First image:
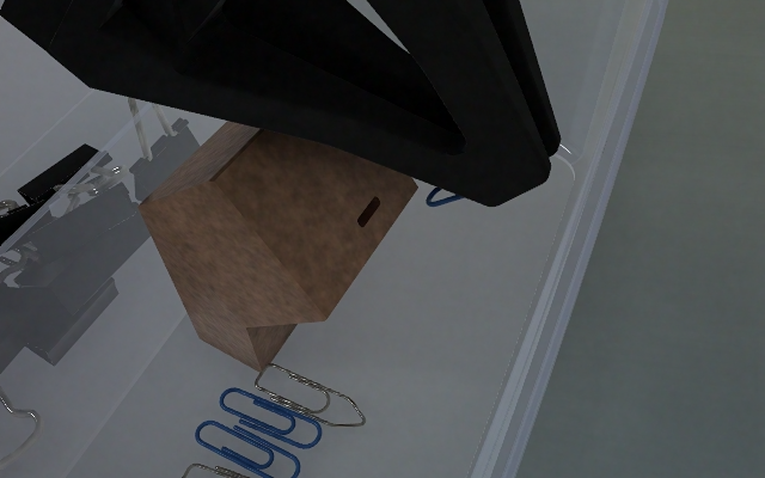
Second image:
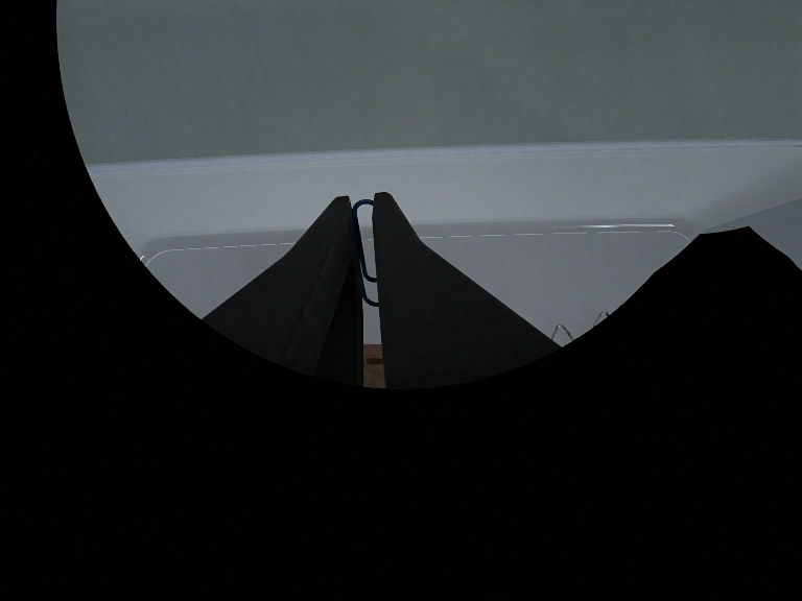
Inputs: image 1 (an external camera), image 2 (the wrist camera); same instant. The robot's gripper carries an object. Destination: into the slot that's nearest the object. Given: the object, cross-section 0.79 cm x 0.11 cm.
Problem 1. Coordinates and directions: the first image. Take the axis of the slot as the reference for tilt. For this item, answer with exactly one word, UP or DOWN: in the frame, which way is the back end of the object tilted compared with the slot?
UP
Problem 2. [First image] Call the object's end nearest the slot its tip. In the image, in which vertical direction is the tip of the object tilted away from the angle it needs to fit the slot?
Down
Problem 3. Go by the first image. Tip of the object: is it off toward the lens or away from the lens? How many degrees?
Toward the lens, 3.8°
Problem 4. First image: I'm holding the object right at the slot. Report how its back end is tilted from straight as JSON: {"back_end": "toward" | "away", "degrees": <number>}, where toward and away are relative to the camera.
{"back_end": "away", "degrees": 3.8}
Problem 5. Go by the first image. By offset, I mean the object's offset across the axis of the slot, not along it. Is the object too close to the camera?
No.
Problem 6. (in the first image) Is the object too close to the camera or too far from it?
Too far
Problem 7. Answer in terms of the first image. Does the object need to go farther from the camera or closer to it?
Closer to the camera, by 1 mm.
